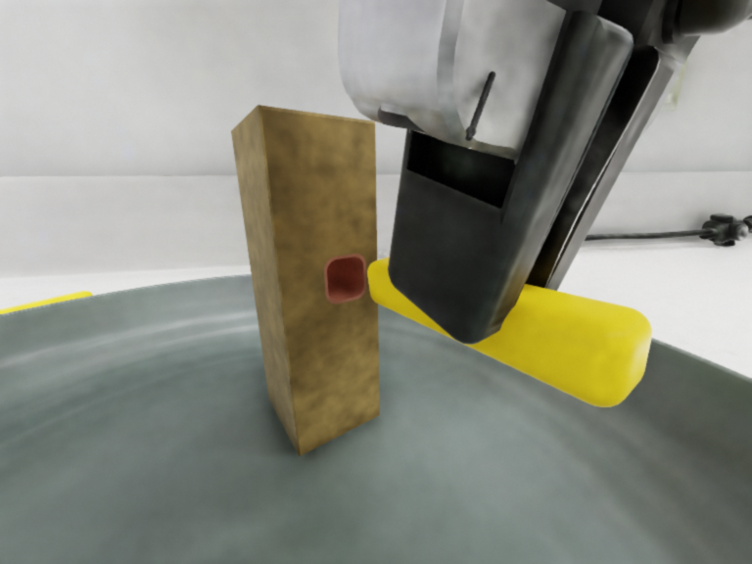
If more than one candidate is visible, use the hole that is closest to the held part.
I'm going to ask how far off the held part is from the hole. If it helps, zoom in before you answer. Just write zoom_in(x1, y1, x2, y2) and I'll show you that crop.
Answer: zoom_in(280, 220, 400, 340)
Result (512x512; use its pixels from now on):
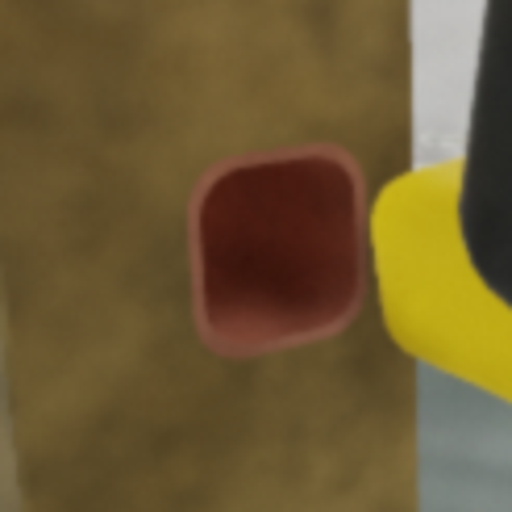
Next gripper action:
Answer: Turn the held part 7° clockwise, as seen from its back end. Move the held part 4.0 mm down in the image and 3.2 mm toward the camera. Then guide it straight in.
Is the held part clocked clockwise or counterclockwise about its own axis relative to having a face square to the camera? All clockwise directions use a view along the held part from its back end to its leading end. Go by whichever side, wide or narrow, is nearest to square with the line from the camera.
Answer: Counterclockwise
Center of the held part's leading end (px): [433, 244]
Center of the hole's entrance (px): [282, 250]
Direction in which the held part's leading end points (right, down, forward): [-0.56, -0.21, 0.80]
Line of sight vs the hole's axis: 32°
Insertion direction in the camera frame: [-0.57, -0.23, 0.79]
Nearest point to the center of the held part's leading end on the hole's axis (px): [369, 290]
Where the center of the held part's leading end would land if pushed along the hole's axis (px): [341, 209]
